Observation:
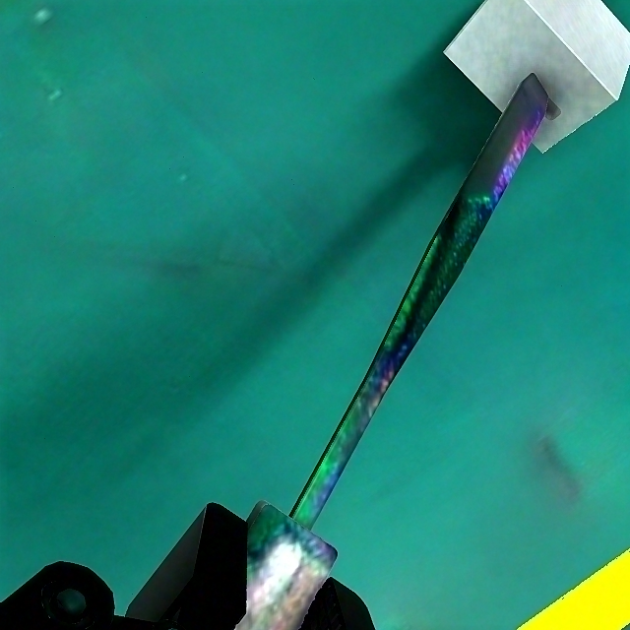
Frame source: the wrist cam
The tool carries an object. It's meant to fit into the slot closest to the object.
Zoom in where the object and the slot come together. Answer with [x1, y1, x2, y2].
[430, 10, 630, 210]
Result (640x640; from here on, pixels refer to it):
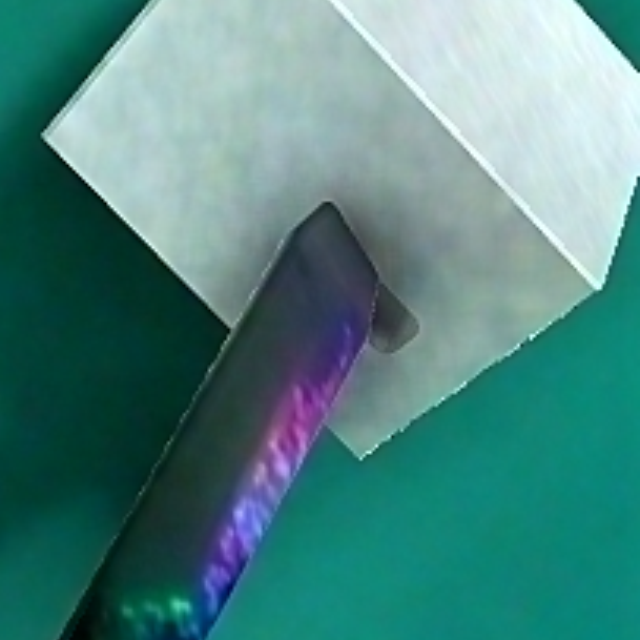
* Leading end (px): (348, 245)
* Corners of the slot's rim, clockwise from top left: (283, 254), (322, 219), (426, 328), (385, 359)
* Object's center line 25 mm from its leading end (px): (270, 388)
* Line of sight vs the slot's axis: 26 degrees
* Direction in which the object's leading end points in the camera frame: [0.51, -0.75, 0.42]
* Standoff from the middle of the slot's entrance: 1.1 mm
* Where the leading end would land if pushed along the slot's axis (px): (351, 240)

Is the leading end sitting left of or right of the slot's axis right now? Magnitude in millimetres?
2.6 mm left

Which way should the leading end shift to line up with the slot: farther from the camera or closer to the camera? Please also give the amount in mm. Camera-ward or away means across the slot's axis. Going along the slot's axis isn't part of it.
4.3 mm farther

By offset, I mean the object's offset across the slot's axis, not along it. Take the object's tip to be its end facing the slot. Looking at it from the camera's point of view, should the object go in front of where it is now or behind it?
behind

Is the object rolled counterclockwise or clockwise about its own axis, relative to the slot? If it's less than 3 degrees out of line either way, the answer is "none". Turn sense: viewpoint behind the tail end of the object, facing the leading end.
Clockwise

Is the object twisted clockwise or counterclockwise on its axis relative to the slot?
Clockwise

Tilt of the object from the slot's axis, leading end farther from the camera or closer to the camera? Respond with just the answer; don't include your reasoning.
Closer
